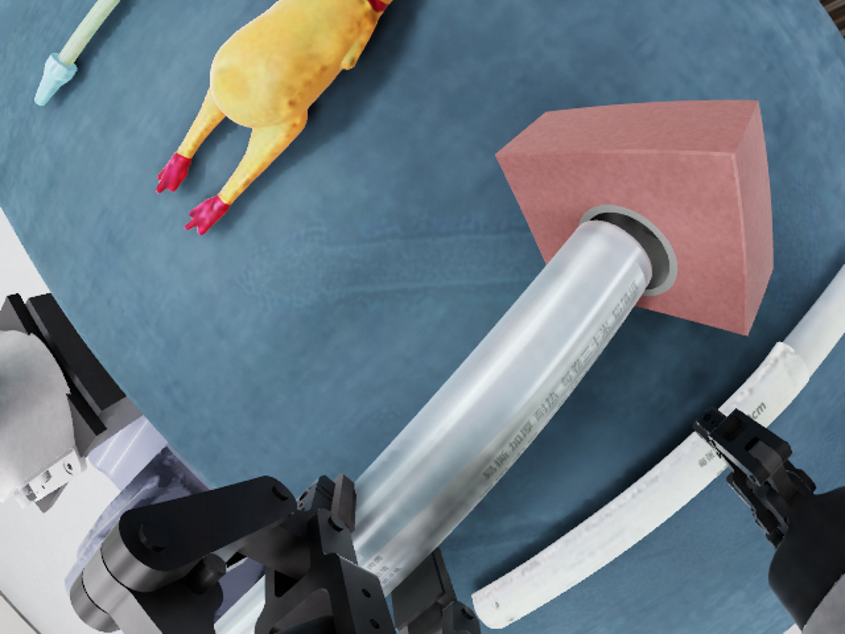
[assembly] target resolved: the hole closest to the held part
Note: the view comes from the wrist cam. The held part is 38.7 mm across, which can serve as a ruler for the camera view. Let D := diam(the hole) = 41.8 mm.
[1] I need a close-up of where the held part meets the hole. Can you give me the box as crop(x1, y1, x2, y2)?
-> crop(350, 130, 820, 600)
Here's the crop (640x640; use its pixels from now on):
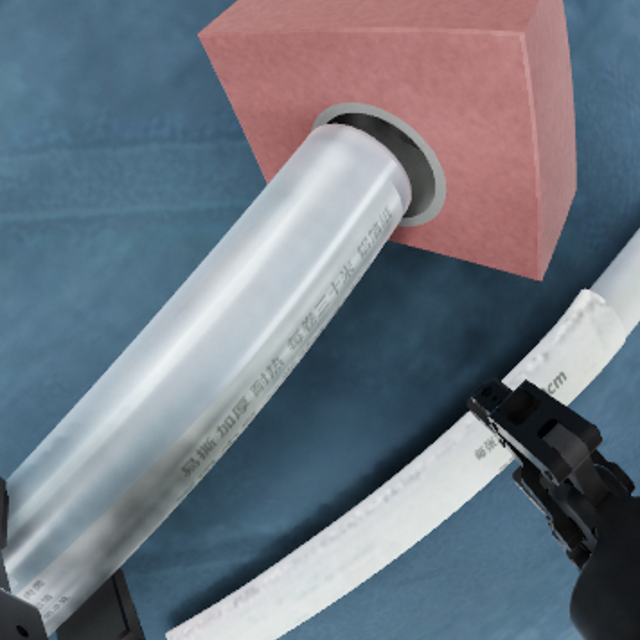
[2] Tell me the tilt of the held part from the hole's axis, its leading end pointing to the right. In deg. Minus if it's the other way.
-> 0
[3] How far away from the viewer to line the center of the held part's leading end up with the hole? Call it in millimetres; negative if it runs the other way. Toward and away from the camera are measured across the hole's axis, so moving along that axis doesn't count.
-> -1
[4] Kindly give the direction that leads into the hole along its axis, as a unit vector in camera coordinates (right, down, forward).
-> [0.67, -0.69, 0.28]
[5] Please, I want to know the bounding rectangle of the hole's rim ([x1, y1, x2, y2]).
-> [320, 112, 435, 218]
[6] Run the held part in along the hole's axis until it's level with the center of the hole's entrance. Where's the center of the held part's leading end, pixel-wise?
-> (365, 161)
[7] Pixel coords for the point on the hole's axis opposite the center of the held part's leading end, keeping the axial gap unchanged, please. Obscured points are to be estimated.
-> (371, 173)
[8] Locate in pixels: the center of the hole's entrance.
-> (376, 168)
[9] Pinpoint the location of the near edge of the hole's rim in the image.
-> (402, 131)
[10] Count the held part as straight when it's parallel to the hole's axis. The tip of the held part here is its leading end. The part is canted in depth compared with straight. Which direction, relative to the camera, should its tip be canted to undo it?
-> Away from the camera
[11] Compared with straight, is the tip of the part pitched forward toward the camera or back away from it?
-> The tip is pitched forward toward the camera.
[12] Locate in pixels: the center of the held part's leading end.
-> (361, 167)
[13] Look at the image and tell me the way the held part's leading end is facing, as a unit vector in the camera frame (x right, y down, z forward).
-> [0.67, -0.72, 0.17]
